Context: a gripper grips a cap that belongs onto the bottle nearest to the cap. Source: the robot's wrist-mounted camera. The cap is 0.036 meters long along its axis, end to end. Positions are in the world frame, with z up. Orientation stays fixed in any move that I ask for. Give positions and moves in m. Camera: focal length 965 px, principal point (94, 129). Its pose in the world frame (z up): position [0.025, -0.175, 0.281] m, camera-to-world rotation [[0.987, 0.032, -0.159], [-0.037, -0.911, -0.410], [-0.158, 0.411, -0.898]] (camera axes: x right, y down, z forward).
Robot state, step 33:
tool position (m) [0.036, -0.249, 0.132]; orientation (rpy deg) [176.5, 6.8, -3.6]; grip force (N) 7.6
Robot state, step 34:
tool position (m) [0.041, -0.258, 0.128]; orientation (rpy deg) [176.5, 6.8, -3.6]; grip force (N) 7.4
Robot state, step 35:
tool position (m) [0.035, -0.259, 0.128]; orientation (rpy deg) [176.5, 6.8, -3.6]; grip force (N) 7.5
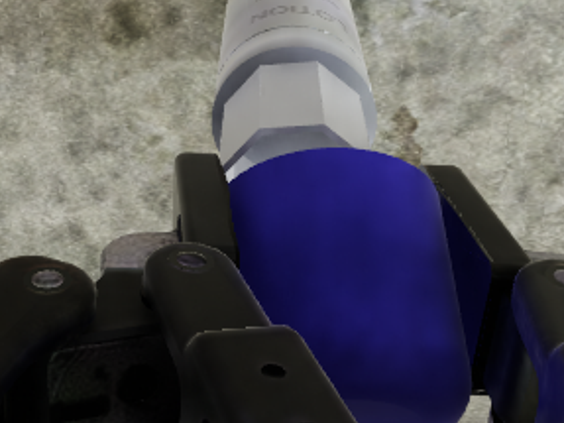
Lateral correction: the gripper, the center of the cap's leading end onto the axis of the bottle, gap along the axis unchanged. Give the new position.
[0.032, -0.267, 0.128]
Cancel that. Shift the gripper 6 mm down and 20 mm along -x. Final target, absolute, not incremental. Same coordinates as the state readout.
[0.015, -0.259, 0.122]
